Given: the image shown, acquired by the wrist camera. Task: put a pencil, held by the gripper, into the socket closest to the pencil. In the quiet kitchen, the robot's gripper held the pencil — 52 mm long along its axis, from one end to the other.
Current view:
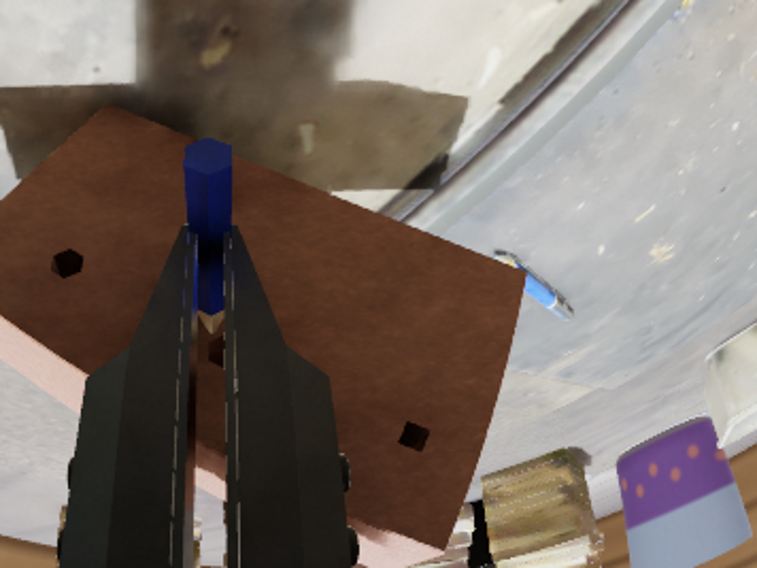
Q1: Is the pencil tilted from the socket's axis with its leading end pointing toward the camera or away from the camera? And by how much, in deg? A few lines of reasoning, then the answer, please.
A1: If it were straight, the pencil would be seen about 28° from end-on
It's seen about 29° from end-on
Its back end leans 29 - 28 = 1° away from the camera, so its leading end points toward the camera
Answer: 1° toward

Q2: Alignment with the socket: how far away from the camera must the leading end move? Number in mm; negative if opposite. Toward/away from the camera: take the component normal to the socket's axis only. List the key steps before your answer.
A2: Leading end at (212,331), socket at (226,351)
Gap along the axis ≈ 5.8 mm
Pushed straight in, it lands at (211,343)
Its miss has a component of 6.7 px away from the camera
Scale that way ≈ 3.97 px/mm
Offset = 6.7 / 3.97 = 1.7 mm
Answer: -1.7

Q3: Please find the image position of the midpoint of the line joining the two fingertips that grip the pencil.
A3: (210,225)

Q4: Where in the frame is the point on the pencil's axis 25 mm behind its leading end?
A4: (210,264)

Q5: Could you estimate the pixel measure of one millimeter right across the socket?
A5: 4.6

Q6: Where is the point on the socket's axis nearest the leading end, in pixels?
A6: (227,339)
